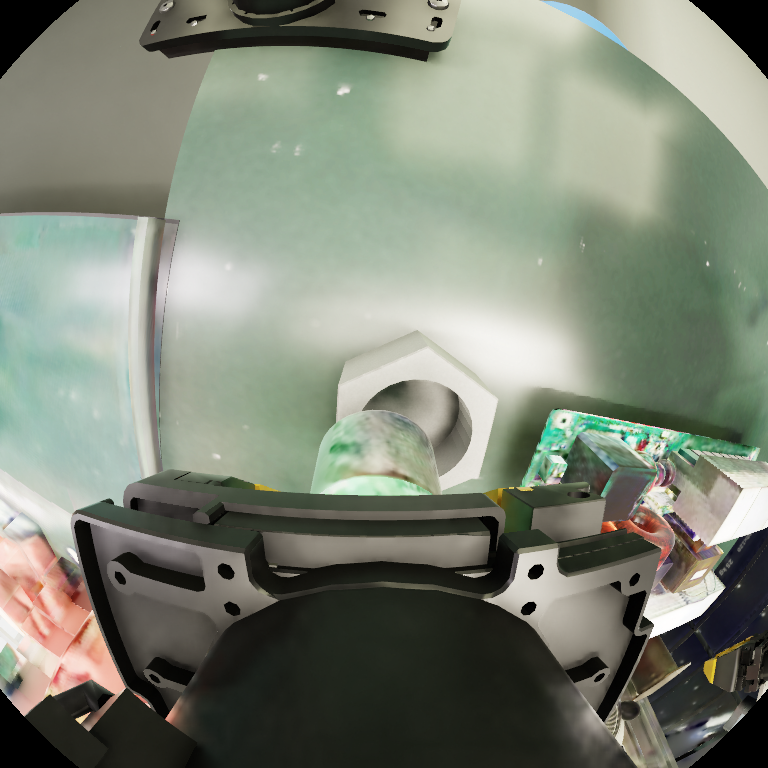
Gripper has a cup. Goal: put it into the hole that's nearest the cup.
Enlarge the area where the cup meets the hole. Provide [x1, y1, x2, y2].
[170, 220, 540, 590]
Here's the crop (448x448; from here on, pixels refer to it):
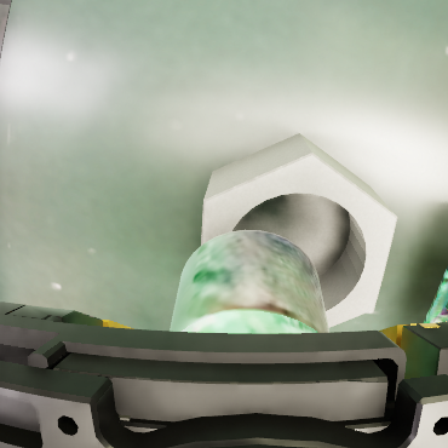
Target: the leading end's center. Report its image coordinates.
(249, 291)
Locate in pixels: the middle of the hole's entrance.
(296, 261)
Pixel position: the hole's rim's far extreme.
(300, 318)
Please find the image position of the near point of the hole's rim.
(291, 193)
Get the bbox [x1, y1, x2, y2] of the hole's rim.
[224, 193, 366, 319]
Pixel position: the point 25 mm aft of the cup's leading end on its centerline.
(249, 329)
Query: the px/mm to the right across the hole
2.4
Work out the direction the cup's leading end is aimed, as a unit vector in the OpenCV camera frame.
[-0.02, -0.36, 0.93]
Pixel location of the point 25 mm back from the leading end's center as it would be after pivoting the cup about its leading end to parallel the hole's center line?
(249, 328)
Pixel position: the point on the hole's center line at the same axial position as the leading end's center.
(298, 267)
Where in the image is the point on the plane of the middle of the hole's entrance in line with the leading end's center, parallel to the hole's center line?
(249, 284)
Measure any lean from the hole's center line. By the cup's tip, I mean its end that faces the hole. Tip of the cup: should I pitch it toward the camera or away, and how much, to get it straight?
Away, 2°
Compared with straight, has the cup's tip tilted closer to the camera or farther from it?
Closer to the camera.
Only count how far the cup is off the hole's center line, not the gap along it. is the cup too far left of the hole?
yes
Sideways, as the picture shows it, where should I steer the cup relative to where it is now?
Further right
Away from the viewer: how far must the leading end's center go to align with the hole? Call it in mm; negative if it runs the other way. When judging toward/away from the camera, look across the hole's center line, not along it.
-8.7
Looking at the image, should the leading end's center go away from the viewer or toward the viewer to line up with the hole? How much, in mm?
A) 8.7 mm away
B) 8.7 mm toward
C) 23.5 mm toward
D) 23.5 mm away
B
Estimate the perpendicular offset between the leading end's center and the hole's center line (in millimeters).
22.1 mm
